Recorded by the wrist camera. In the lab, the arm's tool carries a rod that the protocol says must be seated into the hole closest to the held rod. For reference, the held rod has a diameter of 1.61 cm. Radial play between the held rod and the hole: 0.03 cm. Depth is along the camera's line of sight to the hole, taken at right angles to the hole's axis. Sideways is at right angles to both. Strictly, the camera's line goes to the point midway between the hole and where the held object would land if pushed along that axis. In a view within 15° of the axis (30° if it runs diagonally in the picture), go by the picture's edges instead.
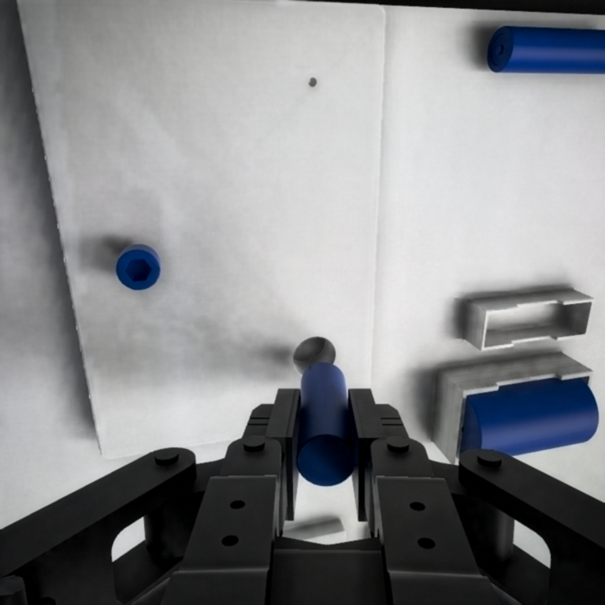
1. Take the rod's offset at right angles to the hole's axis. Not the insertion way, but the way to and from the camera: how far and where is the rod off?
4 mm too far from the camera
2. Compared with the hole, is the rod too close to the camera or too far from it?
Too far
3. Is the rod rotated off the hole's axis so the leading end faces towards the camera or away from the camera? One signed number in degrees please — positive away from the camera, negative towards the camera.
+11
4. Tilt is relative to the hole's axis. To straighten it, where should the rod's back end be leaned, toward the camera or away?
It should be leaned away from the camera.
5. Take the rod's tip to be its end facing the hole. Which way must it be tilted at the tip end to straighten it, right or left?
left
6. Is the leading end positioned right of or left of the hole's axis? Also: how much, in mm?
2 mm left
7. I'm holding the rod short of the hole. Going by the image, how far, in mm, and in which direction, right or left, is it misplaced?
2 mm, left
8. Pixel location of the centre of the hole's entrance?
(314, 357)
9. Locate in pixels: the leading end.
(323, 382)
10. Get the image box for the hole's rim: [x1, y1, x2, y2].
[293, 337, 335, 376]
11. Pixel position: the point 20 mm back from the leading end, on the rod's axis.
(324, 408)
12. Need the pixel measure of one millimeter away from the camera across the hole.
2.3
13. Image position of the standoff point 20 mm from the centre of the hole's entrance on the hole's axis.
(330, 382)
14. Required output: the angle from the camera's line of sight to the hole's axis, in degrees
31
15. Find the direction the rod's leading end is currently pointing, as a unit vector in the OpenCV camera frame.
[0.03, -0.28, 0.96]
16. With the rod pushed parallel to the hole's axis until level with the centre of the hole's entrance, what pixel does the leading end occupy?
(314, 367)
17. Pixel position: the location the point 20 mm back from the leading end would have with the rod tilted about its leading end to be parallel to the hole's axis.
(340, 411)
